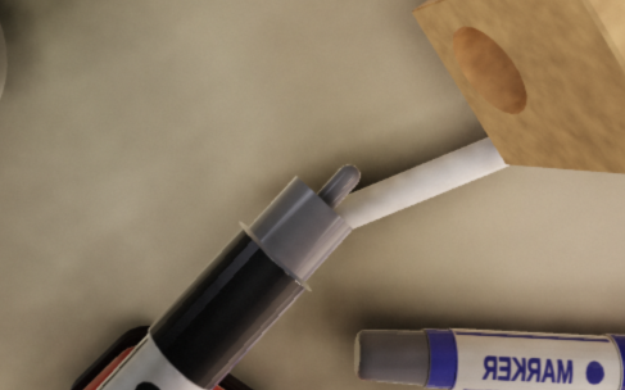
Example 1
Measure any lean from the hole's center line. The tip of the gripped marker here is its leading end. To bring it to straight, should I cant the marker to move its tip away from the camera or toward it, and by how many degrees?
Tip away from the camera, 10.3°
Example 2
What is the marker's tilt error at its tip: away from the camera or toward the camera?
The tip is off by 10.3° toward the camera.
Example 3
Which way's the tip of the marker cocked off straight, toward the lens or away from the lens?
Toward
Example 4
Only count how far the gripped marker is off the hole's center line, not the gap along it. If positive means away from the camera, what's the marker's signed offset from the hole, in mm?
+7 mm
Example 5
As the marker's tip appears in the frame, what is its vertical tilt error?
Tip tilted up
